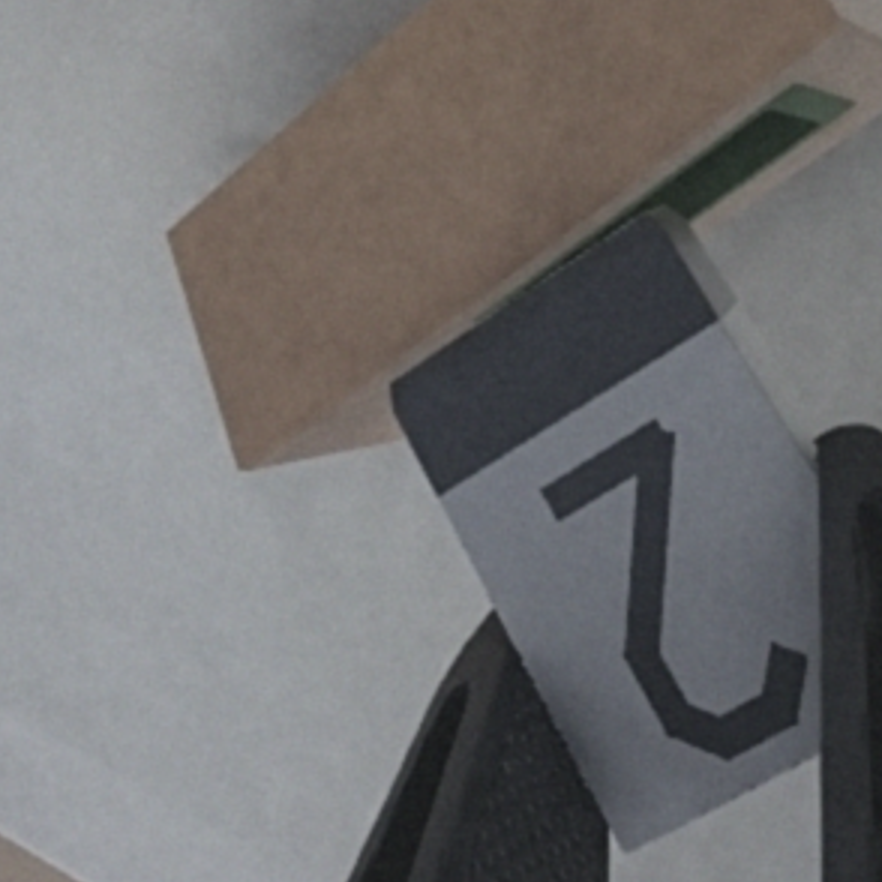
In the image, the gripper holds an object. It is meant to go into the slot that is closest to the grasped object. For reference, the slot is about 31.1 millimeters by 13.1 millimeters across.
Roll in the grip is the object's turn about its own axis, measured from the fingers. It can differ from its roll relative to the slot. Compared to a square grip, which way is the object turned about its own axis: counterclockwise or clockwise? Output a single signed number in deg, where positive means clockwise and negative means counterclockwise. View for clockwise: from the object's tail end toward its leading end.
+7
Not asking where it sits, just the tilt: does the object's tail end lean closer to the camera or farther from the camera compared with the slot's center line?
Farther
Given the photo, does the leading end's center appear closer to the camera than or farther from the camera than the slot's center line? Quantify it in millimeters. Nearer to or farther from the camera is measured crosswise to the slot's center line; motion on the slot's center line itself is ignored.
15 mm closer
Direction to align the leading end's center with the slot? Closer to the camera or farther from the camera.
Farther
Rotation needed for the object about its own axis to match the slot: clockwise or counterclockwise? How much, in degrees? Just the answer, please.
8° counterclockwise
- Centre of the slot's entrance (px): (664, 212)
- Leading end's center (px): (527, 292)
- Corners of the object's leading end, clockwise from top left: (380, 387), (648, 209), (672, 199), (423, 365)
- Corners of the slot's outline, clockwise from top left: (505, 302), (768, 108), (823, 123), (579, 298)
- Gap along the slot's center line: 5 mm
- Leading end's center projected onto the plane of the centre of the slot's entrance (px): (503, 240)
